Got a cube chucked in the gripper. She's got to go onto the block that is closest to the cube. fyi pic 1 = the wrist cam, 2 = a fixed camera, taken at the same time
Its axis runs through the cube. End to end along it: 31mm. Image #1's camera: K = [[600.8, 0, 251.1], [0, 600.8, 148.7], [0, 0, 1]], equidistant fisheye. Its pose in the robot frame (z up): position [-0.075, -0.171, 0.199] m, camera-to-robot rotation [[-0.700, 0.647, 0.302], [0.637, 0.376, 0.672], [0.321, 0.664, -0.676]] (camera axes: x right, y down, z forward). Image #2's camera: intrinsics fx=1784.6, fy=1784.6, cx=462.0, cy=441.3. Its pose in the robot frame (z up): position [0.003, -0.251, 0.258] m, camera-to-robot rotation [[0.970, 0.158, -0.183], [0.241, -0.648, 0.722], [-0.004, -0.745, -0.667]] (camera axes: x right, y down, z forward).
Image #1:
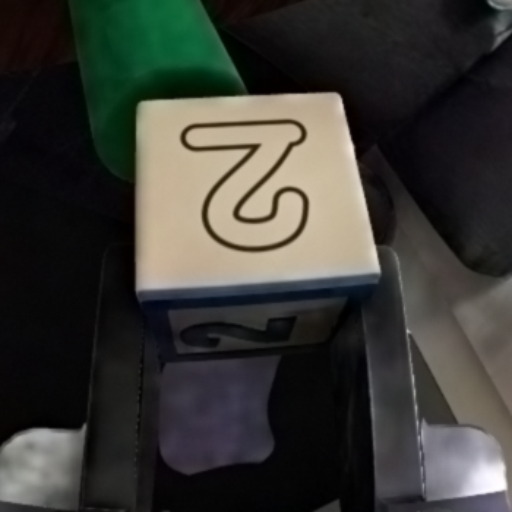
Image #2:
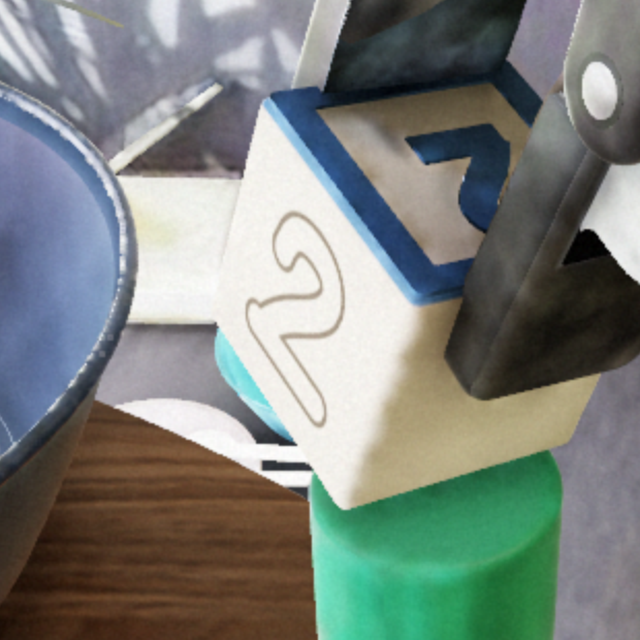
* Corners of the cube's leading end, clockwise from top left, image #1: [136, 98], [341, 89], [313, 193], [153, 202]
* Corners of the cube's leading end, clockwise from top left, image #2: [205, 313], [432, 264], [571, 446], [339, 516]
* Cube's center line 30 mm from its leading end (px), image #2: [462, 174]
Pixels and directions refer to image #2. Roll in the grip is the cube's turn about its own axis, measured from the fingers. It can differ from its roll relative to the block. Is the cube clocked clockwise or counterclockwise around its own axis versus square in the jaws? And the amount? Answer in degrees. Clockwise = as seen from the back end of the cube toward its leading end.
Counterclockwise, 1°
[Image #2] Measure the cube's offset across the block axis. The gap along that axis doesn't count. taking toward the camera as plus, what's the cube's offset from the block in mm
-6.9 mm
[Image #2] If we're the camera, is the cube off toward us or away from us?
away from us
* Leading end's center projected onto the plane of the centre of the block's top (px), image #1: [221, 119]
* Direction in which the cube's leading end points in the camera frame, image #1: [-0.10, -0.82, 0.57]
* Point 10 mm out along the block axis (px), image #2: [434, 411]
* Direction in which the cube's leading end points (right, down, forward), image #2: [-0.27, 0.66, 0.70]
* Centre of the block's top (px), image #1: [176, 131]
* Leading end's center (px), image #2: [389, 380]
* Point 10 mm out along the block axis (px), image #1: [190, 171]
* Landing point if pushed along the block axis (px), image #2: [391, 439]
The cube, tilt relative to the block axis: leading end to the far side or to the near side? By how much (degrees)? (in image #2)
Far side, 6°
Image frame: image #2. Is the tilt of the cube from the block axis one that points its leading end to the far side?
Yes
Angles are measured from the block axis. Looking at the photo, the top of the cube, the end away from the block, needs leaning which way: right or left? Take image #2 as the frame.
left
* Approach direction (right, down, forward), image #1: [-0.32, -0.66, 0.68]
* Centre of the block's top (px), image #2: [435, 478]
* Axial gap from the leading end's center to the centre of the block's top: 8.8 mm
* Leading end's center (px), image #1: [236, 152]
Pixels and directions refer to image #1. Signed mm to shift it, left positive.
8.3 mm
